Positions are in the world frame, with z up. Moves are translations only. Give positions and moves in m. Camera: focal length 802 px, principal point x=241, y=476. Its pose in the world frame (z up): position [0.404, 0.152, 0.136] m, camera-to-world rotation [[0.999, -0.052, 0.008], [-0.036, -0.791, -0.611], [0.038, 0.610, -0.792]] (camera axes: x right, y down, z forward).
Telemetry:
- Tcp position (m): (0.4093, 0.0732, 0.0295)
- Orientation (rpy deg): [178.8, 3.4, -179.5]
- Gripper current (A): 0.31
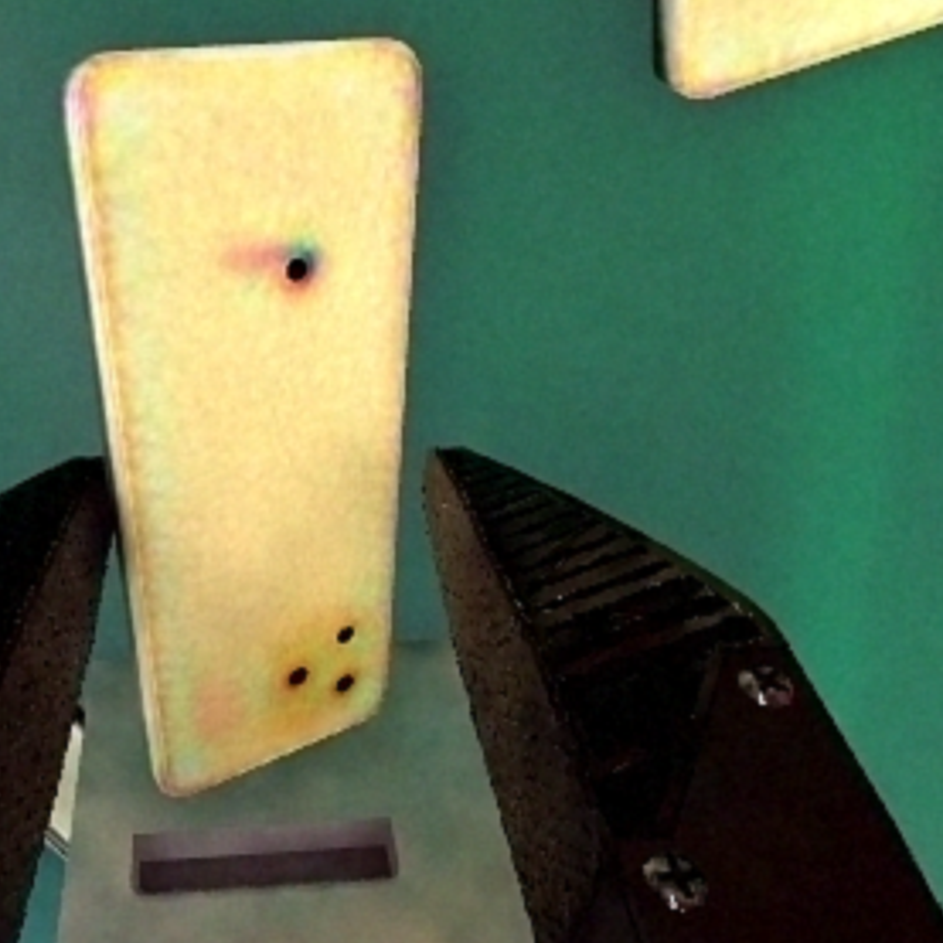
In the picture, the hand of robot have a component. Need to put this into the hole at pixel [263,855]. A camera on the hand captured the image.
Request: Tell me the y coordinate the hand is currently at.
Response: 0.0732

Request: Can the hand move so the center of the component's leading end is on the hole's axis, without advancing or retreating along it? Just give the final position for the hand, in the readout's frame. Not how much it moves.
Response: (0.4064, 0.0732, 0.0393)

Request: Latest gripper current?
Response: 0.31 A
